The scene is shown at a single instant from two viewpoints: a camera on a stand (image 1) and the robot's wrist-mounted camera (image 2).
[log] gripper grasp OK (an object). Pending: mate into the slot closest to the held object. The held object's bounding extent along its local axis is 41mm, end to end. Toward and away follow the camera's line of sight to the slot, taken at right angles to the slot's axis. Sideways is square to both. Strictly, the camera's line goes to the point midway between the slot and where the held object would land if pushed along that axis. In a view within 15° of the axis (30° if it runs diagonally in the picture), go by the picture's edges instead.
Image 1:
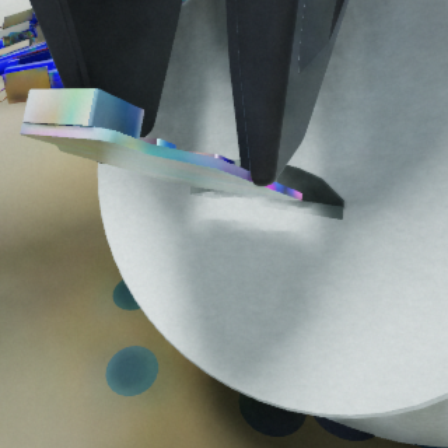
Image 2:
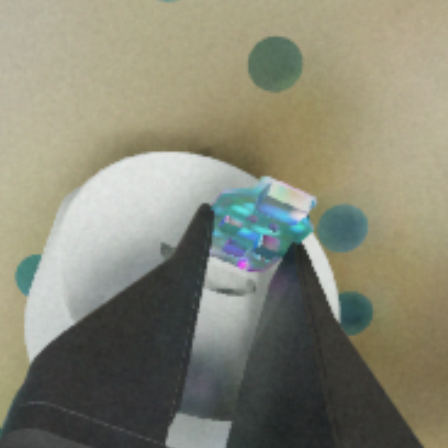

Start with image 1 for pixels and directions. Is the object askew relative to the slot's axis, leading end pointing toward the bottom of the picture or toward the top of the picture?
Down
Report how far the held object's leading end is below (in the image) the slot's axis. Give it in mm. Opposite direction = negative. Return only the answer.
+0.1
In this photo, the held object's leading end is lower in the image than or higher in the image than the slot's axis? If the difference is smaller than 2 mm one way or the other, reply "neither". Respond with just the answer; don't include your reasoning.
neither
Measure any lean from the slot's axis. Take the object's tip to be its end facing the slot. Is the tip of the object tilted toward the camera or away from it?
away
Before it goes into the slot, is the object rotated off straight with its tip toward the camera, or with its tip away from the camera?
It's rotated with its tip away from the camera.
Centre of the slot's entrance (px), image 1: (259,183)
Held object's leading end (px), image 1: (238,187)
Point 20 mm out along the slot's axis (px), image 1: (198,192)
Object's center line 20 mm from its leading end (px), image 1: (171,164)
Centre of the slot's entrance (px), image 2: (207,275)
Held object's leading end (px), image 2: (220,259)
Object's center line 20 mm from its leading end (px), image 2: (252,228)
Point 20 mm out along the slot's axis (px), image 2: (241,231)
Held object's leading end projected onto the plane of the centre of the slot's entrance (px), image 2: (209,274)
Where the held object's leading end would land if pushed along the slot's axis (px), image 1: (257,184)
